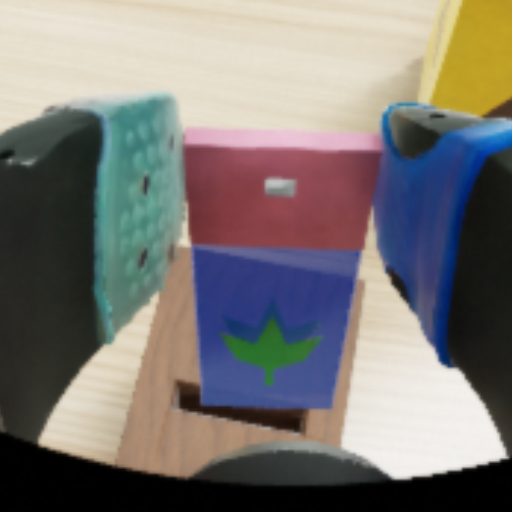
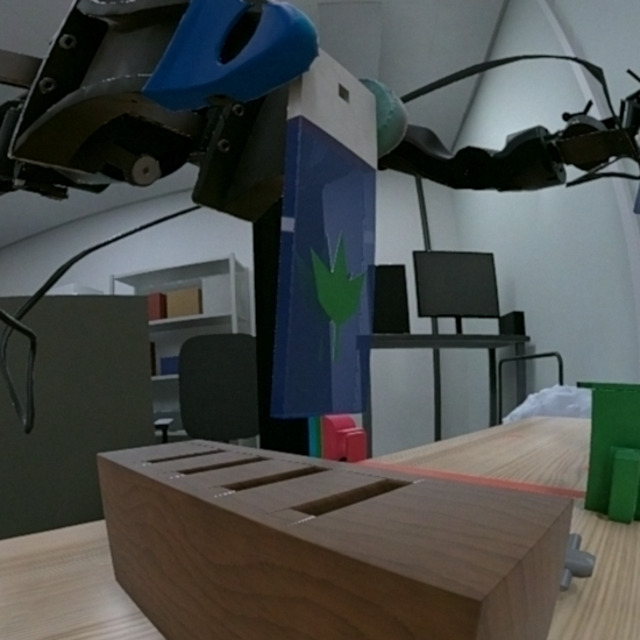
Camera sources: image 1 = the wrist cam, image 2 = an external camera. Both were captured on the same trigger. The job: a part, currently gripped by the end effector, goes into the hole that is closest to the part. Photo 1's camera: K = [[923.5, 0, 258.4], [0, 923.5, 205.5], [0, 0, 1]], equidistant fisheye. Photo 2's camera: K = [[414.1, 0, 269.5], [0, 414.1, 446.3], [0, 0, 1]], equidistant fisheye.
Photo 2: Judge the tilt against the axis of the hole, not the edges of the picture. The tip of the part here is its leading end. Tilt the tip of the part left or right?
Right
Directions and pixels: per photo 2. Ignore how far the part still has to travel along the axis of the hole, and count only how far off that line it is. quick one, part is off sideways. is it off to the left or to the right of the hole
to the left
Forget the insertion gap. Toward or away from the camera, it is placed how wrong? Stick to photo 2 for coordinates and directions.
Too much toward the camera
